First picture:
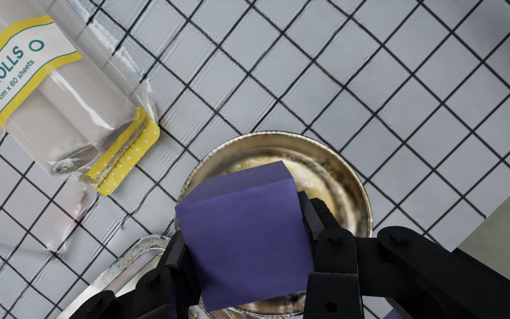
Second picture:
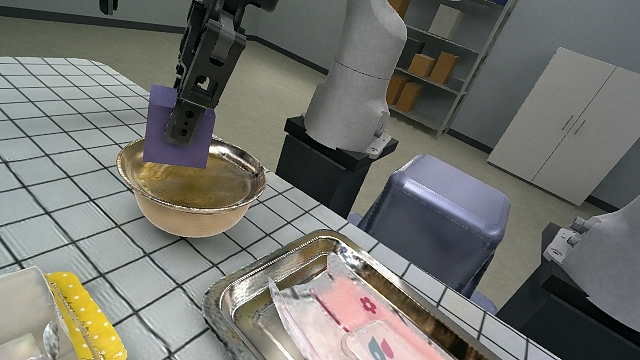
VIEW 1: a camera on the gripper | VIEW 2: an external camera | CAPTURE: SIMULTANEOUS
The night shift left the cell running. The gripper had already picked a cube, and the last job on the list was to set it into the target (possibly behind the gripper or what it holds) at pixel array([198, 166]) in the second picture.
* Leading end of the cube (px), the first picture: (251, 207)
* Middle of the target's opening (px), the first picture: (271, 229)
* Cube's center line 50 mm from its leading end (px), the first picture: (248, 247)
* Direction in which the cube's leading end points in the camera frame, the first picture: [0.01, -0.14, 0.99]
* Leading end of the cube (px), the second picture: (175, 152)
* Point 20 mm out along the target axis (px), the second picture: (201, 148)
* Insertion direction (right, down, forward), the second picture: [-0.30, 0.82, 0.48]
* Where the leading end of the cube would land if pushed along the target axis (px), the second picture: (173, 167)
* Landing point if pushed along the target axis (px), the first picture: (253, 200)
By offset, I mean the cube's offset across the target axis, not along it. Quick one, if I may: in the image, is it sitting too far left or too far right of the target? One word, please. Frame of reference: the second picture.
left
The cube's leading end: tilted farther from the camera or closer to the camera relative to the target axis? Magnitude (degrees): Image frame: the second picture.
Closer, 3°
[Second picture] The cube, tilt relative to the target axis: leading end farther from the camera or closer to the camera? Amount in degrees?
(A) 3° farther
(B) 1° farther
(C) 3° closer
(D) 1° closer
C
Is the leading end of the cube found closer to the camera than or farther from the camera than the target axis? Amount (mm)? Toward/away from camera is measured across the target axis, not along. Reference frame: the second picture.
Closer, 9 mm
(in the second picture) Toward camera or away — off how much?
9 mm toward the camera.
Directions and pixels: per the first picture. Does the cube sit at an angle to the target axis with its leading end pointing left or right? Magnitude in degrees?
Left, 3°
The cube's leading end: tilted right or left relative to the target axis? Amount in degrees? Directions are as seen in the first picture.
Left, 3°
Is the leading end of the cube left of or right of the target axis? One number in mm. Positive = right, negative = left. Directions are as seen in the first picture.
-15
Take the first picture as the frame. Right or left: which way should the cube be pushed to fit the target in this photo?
It should be pushed to the right.
